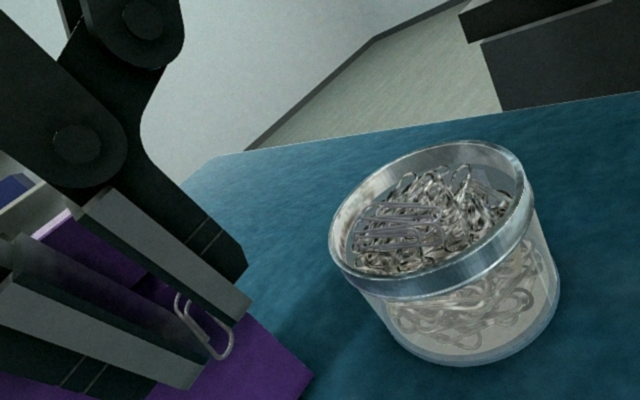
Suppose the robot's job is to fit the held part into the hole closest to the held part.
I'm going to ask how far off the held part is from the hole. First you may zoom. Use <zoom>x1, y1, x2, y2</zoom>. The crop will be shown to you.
<zoom>80, 220, 250, 390</zoom>
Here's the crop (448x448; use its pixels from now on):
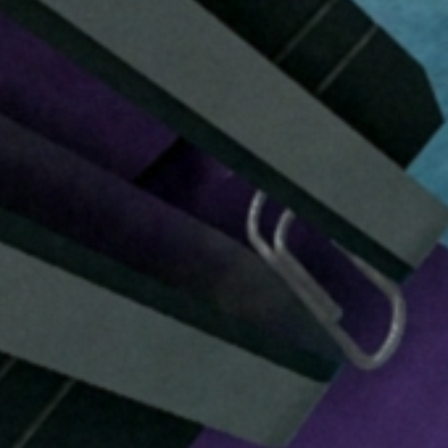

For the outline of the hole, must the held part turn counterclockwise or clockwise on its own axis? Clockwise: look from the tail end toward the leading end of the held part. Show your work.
Across its leading end, its midline runs from (244, 221) to (274, 166)
Matched to the hole, that would run from (235, 217) to (282, 170)
So it's rolled about 20° counterclockwise
Final answer: clockwise

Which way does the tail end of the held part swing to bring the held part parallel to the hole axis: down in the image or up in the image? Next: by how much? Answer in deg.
up, 8°

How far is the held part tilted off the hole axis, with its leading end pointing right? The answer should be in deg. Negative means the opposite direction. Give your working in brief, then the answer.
Leading end at (259, 194)
20 mm back along its center line: (347, 285)
If it were straight, that would be at (317, 263)
The difference has a component of 31.6 px right
At about 12.46 px/mm, that's 31.6 / 12.46 = 2.5 mm
Its tail end leans asin(2.5 / 20) = 7° that way, so its leading end points left
Final answer: -7

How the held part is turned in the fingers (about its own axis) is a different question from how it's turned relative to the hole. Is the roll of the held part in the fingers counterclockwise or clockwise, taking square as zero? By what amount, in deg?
counterclockwise, 15°
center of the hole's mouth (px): (187, 173)
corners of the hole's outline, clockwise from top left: (104, 206), (217, 101), (263, 142), (157, 246)
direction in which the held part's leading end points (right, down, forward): [-0.68, -0.19, 0.71]
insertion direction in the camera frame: [-0.58, -0.06, 0.81]
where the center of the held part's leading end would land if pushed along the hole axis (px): (257, 191)
